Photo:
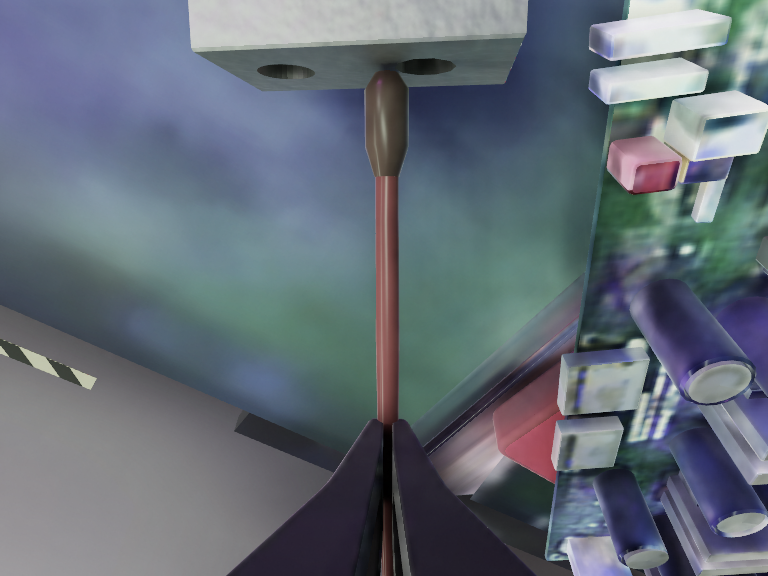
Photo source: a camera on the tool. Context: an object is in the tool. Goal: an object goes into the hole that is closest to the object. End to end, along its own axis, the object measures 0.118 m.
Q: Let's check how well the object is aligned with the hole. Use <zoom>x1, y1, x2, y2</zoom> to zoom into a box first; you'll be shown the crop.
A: <zoom>260, 20, 510, 270</zoom>
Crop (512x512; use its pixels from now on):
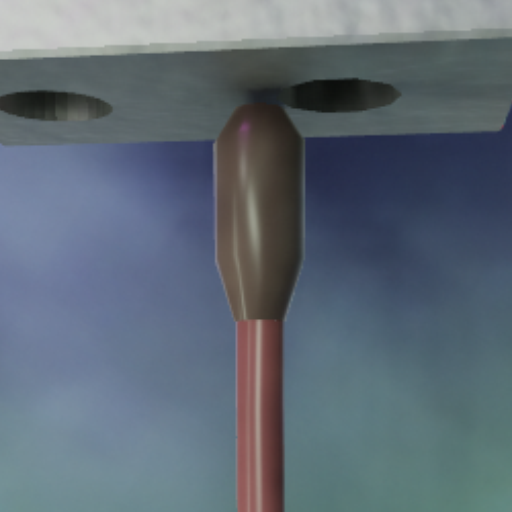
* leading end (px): (258, 109)
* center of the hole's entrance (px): (338, 96)
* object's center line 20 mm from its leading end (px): (259, 321)
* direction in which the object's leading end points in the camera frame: [-0.01, -0.98, -0.17]
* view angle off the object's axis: 76°
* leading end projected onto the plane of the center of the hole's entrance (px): (259, 95)
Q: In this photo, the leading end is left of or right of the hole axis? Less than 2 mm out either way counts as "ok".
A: left
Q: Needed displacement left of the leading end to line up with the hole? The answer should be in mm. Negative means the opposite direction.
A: -7.7
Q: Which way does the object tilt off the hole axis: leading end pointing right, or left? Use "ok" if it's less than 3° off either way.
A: ok
